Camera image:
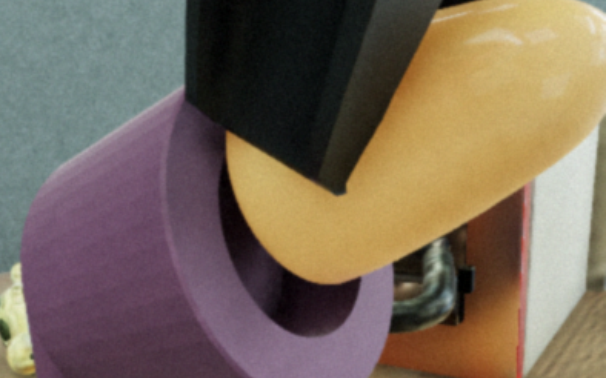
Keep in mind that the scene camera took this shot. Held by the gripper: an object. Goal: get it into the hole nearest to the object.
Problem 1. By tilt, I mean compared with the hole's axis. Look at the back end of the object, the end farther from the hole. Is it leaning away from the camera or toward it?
Toward it
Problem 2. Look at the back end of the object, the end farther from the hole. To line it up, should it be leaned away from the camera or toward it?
Away
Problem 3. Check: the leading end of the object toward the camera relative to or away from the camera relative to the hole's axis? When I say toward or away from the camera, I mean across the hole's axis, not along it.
Away
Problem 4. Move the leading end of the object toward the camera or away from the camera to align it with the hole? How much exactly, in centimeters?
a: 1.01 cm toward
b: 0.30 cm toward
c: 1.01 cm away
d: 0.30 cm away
b
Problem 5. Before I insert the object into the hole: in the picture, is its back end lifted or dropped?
Lifted
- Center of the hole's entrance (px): (297, 227)
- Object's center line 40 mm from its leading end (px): (567, 60)
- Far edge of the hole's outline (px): (351, 205)
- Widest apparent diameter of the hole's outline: 223 px
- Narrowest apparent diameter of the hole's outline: 131 px
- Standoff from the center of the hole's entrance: 0.18 cm
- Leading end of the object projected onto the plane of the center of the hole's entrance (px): (292, 184)
